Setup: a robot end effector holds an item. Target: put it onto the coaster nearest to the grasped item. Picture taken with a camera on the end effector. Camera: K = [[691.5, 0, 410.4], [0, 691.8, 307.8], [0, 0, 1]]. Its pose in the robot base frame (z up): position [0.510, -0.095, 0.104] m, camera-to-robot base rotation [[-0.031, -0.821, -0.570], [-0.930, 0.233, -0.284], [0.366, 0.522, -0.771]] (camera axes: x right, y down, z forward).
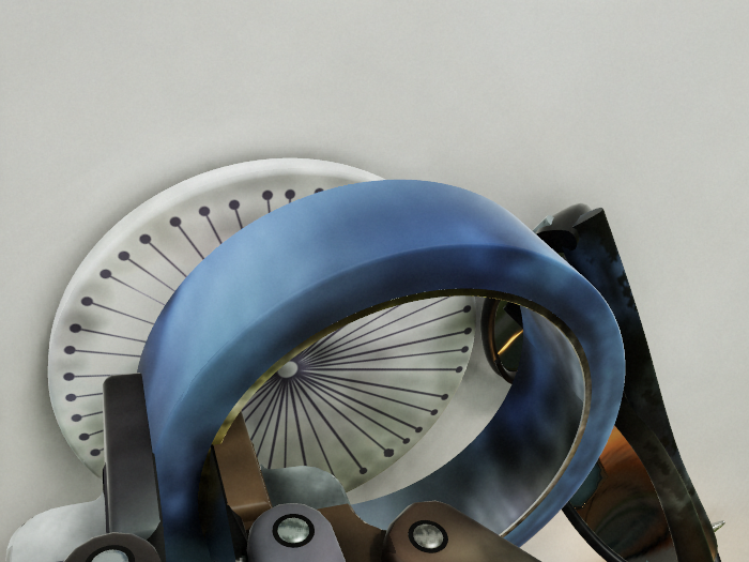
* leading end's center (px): (370, 384)
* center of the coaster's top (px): (286, 370)
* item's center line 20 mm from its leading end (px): (403, 448)
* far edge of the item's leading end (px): (418, 507)
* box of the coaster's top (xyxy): [50, 168, 477, 522]
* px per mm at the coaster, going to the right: 4.2
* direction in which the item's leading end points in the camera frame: [-0.37, -0.54, 0.76]

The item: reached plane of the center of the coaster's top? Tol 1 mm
no
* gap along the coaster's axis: 23.2 mm
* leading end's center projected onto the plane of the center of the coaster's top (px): (339, 326)
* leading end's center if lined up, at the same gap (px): (310, 433)

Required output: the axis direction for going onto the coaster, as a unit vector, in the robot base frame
[0.00, 0.00, -1.00]

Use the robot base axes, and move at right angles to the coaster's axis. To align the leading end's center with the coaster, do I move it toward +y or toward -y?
+y

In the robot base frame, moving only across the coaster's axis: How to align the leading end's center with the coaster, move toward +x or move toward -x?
-x

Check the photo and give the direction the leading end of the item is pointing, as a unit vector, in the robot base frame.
[0.02, 0.01, -1.00]

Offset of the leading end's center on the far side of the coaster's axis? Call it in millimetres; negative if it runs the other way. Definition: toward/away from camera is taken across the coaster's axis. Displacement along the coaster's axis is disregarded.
-5.9

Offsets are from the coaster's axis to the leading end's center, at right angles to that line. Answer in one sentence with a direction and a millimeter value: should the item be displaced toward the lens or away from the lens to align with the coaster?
It should be displaced 5.9 mm away from the lens.

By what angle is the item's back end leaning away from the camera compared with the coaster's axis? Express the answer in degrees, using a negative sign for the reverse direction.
1.3

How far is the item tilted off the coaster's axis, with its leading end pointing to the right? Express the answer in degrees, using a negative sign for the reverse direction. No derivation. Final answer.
-0.2
